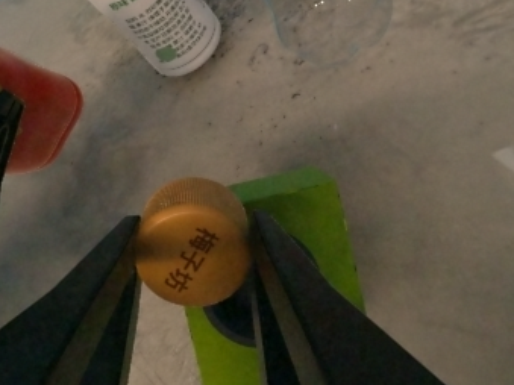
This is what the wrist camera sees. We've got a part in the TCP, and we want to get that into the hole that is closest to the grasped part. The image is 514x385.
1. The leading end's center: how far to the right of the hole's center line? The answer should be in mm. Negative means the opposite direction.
-16.4
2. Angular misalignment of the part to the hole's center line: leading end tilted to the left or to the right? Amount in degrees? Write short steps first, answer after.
Leading end at [194, 224]
10 mm back along its center line: [193, 247]
If it were straight, that would be at [193, 239]
The difference has a component of 1.7 px to the left
At about 3.86 px/mm, that's 1.7 / 3.86 = 0.4 mm
Its back end leans asin(0.4 / 10) = 2° that way, so its leading end points to the right
Answer: right, 2°
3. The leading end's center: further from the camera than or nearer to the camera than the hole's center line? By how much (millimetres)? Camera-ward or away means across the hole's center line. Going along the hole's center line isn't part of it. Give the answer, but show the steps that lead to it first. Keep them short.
Leading end at [194, 224], hole at [260, 287]
Gap along the axis ≈ 7.7 mm
Pushed straight in, it lands at [195, 215]
Its miss has a component of 81.0 px nearer to the camera
Scale that way ≈ 3.21 px/mm
Offset = 81.0 / 3.21 = 25.2 mm
Answer: nearer, 25.2 mm
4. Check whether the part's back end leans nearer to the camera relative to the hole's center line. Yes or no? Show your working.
Leading end at [194, 224]
10 mm back along its center line: [193, 247]
If it were straight, that would be at [193, 239]
The difference has a component of 8.5 px further from the camera
At about 3.83 px/mm, that's 8.5 / 3.83 = 2.2 mm
Its back end leans asin(2.2 / 10) = 13° that way, so its leading end points nearer to the camera
Answer: no
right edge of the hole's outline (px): [313, 279]
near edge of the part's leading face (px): [185, 177]
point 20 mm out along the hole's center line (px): [273, 330]
